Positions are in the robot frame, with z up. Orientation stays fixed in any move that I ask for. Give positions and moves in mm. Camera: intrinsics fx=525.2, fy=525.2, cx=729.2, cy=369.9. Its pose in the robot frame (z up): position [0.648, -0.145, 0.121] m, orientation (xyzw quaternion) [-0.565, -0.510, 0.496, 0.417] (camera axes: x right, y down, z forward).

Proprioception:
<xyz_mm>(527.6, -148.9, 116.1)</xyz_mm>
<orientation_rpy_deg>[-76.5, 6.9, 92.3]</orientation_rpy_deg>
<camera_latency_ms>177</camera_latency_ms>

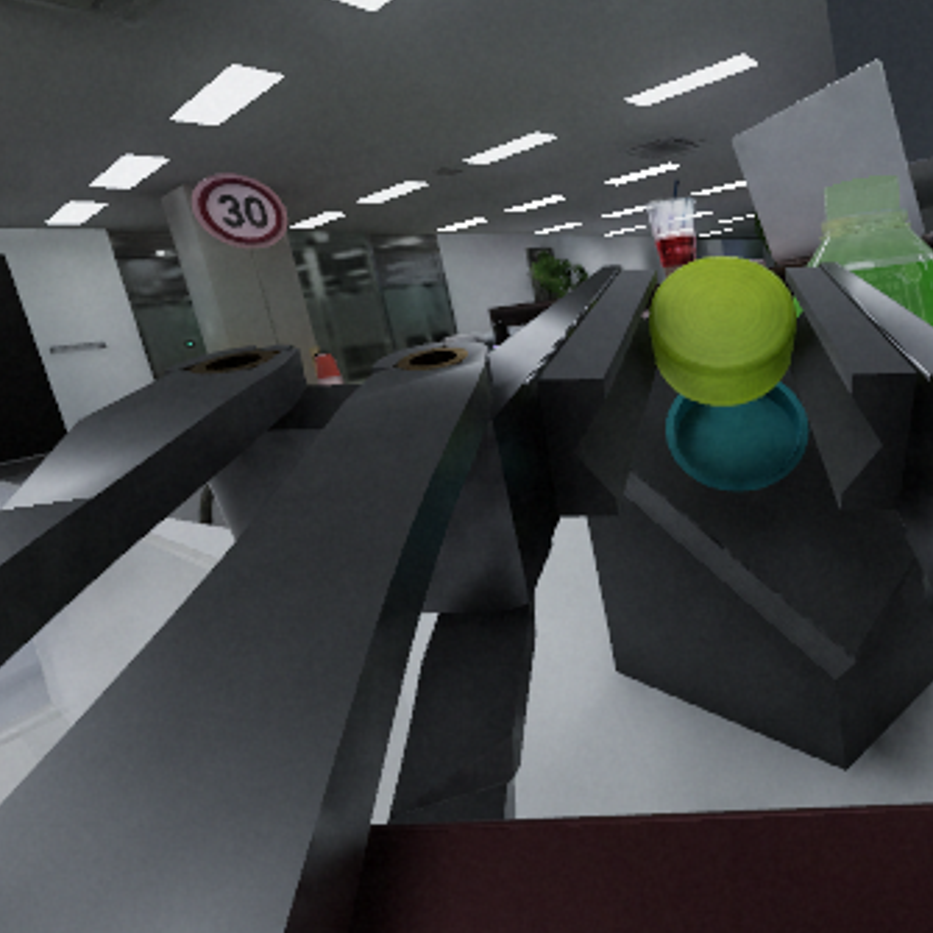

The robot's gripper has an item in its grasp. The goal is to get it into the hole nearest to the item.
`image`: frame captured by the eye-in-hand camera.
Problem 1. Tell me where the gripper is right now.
(527.6, -148.9, 116.1)
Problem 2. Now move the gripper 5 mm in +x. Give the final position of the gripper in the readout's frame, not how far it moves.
(532.6, -148.9, 116.1)
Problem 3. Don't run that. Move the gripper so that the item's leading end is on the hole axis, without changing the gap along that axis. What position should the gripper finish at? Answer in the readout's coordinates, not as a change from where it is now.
(528.7, -145.4, 114.5)
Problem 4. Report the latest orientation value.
[-76.5, 6.9, 92.3]
